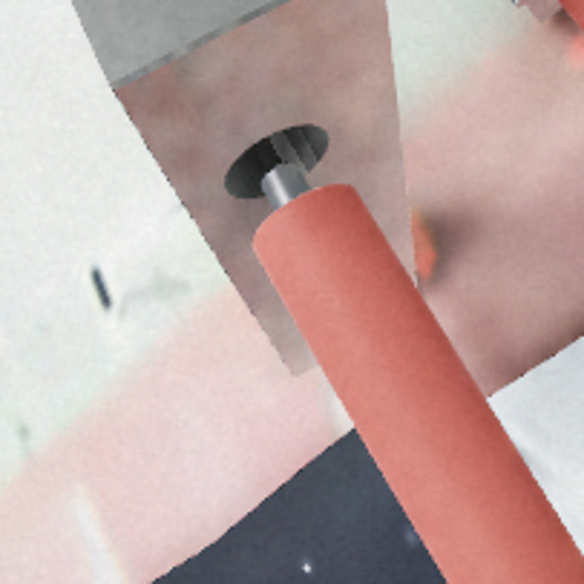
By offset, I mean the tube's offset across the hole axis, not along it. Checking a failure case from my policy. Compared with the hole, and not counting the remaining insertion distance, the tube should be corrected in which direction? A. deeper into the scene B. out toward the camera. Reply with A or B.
A

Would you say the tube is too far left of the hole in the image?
Yes

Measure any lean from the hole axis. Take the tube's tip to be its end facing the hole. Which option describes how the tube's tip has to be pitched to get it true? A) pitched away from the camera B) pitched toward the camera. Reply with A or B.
A

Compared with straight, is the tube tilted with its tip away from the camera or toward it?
It's tilted with its tip toward the camera.
